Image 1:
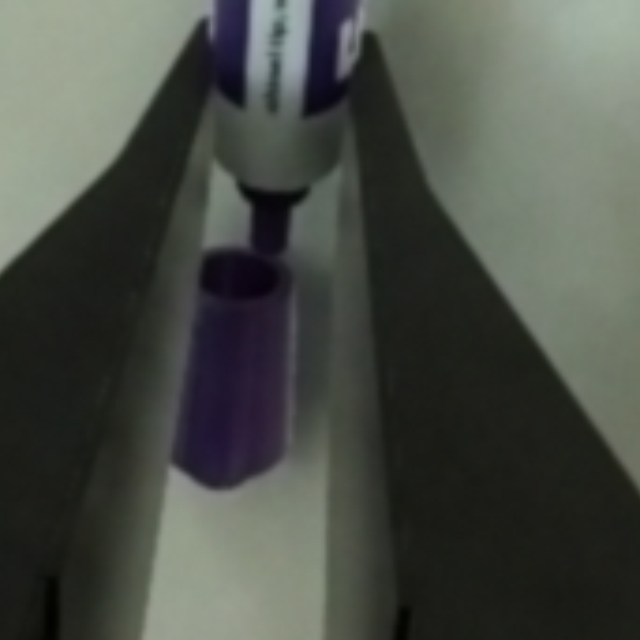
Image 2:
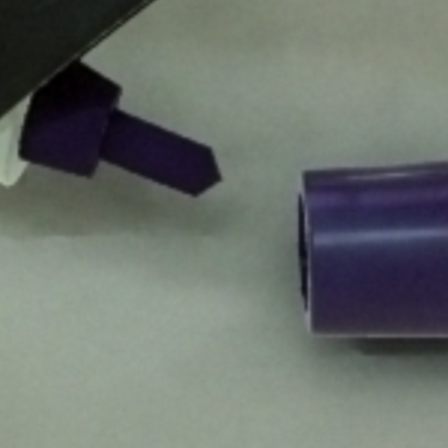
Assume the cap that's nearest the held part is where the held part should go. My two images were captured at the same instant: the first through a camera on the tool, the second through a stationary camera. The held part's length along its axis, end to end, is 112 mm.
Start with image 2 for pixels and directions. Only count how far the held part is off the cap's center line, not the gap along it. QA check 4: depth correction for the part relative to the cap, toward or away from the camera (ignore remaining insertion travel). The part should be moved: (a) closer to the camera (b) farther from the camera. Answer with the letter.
a
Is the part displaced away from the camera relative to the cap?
Yes
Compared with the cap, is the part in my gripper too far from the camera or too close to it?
It's too far from the camera.
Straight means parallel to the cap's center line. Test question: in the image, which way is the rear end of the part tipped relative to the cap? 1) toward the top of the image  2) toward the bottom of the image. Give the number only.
1
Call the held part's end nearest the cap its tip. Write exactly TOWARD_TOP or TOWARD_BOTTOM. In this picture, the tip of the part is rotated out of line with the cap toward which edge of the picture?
TOWARD_BOTTOM
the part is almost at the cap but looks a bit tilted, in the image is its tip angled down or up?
its tip is angled down.
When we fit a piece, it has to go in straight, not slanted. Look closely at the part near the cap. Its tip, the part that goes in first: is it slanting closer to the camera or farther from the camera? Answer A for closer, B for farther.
B
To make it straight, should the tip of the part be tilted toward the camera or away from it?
The tip should be tilted 7° toward the camera.
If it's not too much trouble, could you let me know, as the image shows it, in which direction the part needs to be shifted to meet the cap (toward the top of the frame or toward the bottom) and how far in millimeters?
Toward the bottom of the frame, 6.7 mm
